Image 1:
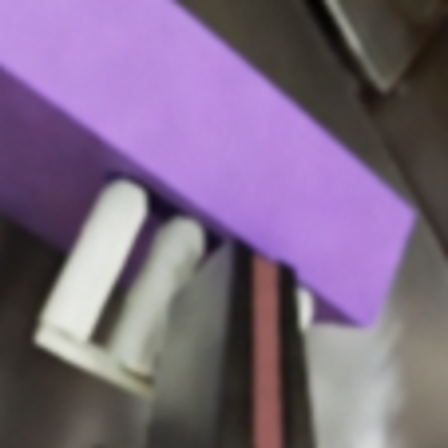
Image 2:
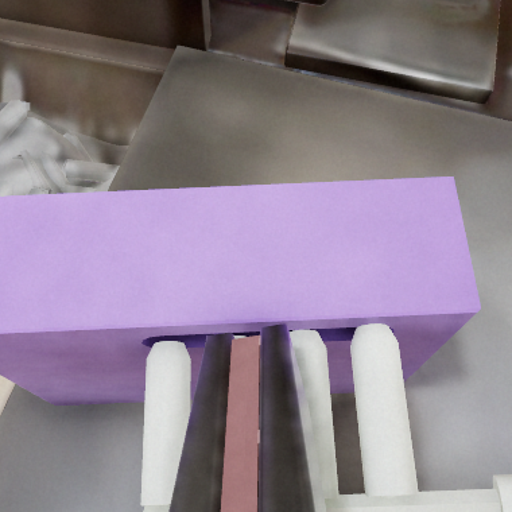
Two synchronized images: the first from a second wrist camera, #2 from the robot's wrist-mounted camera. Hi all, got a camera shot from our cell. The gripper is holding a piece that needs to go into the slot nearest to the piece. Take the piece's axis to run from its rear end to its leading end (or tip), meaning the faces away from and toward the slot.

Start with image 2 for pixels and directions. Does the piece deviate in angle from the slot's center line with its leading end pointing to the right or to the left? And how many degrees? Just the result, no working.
1° right

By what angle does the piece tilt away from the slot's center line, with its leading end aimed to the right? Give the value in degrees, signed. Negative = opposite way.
1

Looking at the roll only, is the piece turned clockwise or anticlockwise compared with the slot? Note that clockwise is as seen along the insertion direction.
anticlockwise

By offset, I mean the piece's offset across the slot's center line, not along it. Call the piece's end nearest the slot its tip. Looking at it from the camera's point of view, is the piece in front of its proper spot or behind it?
front

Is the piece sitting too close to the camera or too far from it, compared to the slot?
Too close
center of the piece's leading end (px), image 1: (216, 242)
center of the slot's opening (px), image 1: (206, 239)
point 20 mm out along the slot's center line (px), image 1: (164, 335)
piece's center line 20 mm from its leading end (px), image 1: (172, 340)
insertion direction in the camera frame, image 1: [0.38, -0.89, 0.25]
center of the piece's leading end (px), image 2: (267, 336)
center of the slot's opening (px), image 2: (268, 337)
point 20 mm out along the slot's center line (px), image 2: (274, 447)
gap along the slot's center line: 0.7 mm
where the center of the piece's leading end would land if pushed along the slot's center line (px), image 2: (267, 333)
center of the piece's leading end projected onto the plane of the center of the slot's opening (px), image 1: (217, 238)
